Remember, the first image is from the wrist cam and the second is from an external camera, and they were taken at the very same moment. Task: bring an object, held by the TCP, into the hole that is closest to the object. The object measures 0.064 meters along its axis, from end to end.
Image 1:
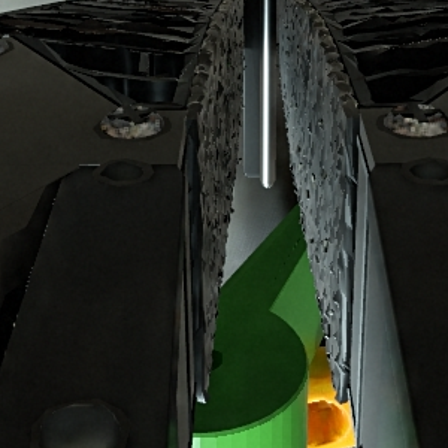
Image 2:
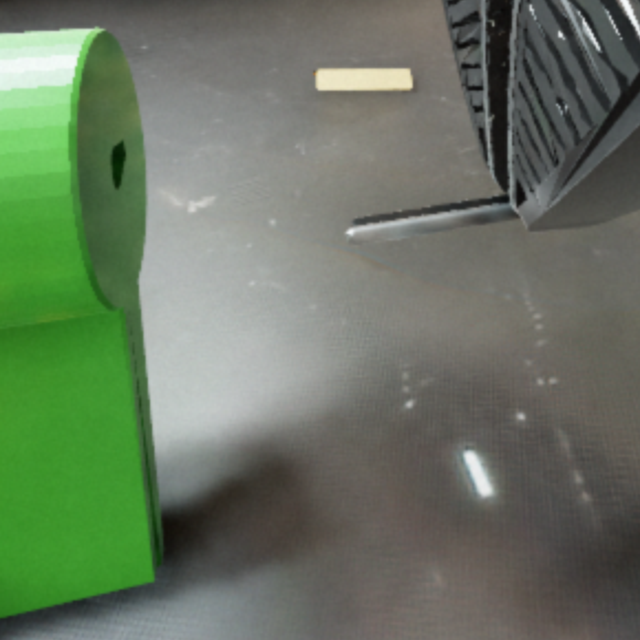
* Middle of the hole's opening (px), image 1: (199, 357)
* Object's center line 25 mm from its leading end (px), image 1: (259, 36)
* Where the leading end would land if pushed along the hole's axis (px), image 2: (117, 263)
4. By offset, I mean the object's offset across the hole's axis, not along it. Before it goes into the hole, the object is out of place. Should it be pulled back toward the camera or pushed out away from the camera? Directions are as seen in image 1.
Pulled back
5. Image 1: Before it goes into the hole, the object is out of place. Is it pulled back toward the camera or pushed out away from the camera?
Pushed out
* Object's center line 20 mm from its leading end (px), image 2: (489, 210)
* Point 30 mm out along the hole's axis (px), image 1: (193, 196)
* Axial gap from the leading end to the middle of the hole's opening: 28.1 mm
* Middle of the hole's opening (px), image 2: (119, 165)
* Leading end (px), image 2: (345, 232)
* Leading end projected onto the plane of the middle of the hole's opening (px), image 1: (260, 329)
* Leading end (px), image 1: (259, 183)
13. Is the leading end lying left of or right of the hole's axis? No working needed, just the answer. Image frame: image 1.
Right
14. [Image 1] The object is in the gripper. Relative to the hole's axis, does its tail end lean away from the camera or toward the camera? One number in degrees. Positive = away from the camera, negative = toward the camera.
-2
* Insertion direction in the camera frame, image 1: [0.04, 0.91, 0.40]
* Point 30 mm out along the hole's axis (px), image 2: (345, 141)
